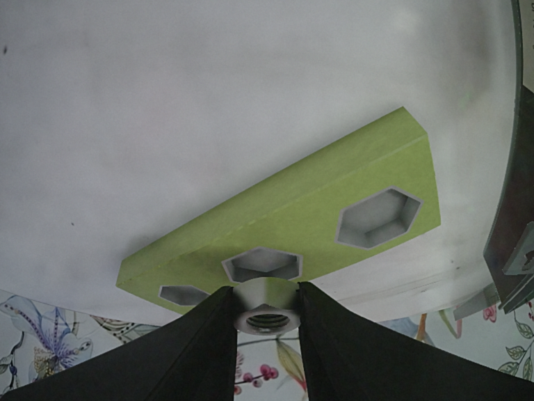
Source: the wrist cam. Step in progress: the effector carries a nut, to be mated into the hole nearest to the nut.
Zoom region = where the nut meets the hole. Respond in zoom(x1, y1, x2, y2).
zoom(180, 200, 330, 350)
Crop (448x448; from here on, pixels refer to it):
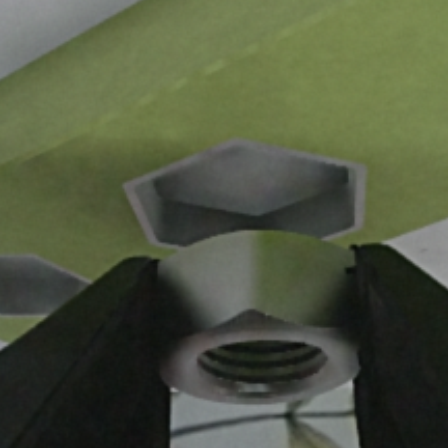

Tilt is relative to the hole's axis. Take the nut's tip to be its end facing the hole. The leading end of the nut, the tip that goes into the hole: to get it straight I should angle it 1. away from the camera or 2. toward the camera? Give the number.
2

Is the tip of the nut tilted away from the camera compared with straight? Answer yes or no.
yes

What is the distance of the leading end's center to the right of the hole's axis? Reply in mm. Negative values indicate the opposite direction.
+0.3

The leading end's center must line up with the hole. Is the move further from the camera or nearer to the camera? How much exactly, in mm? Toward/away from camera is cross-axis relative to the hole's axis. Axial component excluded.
3.0 mm further

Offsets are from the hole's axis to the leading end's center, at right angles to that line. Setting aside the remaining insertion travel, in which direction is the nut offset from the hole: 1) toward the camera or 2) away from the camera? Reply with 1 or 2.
1

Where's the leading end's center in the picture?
[257, 280]

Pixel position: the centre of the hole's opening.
[250, 209]

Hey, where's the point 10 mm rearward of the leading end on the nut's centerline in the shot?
[260, 355]

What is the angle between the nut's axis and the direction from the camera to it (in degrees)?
61

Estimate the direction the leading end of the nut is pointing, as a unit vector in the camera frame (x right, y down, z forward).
[-0.04, -0.65, 0.76]

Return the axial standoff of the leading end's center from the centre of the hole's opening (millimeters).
11.4

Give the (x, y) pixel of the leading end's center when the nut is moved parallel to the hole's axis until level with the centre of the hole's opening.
[252, 198]

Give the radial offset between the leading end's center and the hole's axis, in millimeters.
3.1
